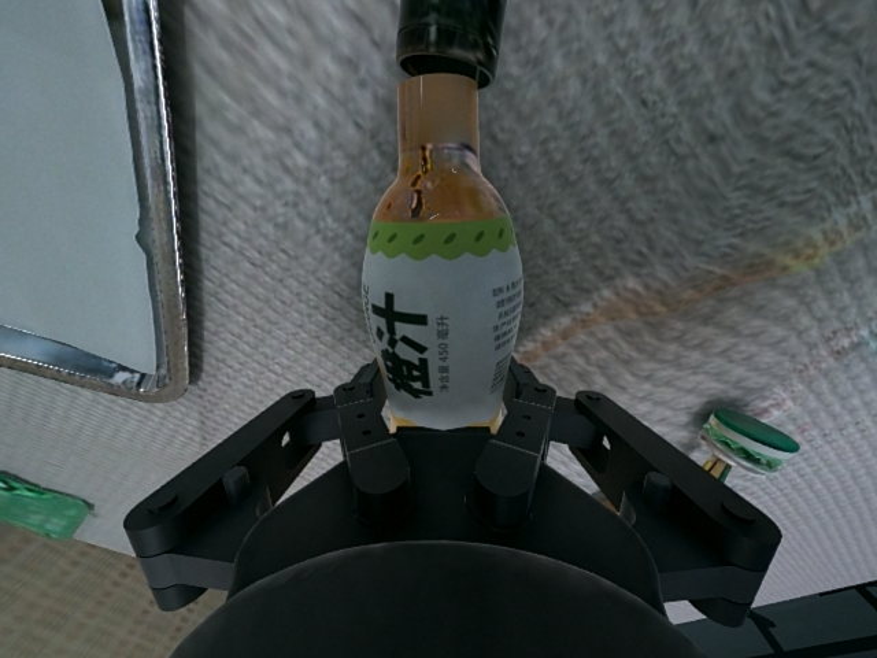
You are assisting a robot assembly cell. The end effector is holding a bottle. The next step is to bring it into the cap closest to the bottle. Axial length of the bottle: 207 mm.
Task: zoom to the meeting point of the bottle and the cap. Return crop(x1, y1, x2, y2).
crop(310, 40, 660, 390)
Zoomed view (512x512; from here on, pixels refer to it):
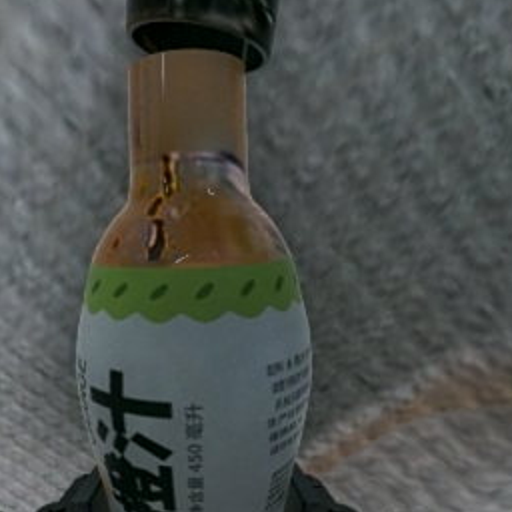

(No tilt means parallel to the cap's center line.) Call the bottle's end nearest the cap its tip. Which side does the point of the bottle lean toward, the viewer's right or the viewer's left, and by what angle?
The viewer's left, 10.0°

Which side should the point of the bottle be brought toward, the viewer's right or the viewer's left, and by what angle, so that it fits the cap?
The viewer's right, 10.0°

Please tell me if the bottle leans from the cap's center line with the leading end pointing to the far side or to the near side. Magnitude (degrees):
2.2° to the far side

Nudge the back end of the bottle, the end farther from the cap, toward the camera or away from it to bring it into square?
Away from it

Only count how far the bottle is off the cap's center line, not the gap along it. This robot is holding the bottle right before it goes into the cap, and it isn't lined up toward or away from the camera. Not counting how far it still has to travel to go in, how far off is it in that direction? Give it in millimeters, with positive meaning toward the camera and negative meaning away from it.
-2.1 mm

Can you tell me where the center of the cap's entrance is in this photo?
(198, 50)

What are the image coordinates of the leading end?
(186, 72)

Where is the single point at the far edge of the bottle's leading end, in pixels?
(185, 89)

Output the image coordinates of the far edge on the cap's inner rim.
(195, 70)

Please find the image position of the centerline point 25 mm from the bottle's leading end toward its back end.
(189, 200)

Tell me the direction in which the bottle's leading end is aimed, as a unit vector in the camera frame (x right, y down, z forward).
[-0.03, -0.89, -0.46]

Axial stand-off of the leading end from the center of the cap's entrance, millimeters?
3.3 mm

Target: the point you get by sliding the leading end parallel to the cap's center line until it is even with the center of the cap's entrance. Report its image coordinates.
(188, 52)

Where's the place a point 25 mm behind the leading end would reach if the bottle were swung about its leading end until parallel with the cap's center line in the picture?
(172, 199)
